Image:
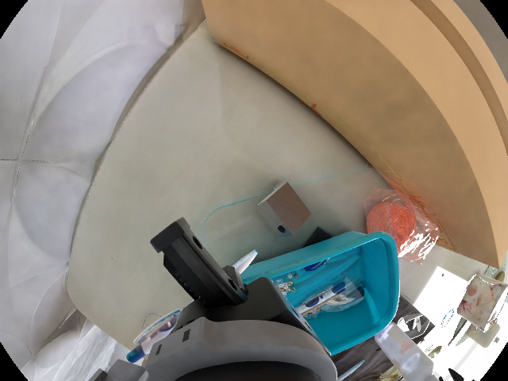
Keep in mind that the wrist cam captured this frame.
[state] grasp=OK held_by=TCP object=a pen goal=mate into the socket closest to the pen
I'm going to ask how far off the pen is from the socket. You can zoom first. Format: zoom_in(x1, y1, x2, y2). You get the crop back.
zoom_in(210, 170, 310, 270)
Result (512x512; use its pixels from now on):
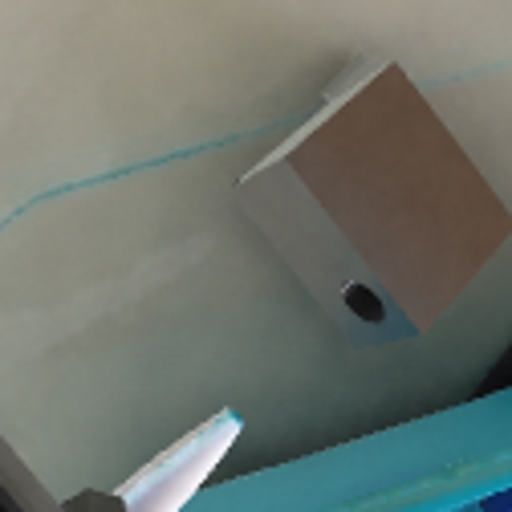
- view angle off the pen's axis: 71°
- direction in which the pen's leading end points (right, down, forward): [0.68, -0.54, 0.50]
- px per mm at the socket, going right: 5.5
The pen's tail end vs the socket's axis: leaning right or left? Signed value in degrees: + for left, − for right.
0
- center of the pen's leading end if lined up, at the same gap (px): (238, 426)
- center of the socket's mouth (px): (362, 301)
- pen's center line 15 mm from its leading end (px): (172, 476)
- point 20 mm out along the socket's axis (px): (291, 374)
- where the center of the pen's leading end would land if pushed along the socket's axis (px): (362, 288)
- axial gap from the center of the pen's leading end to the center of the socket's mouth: 0.0335 m
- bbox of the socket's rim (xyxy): [340, 280, 385, 323]
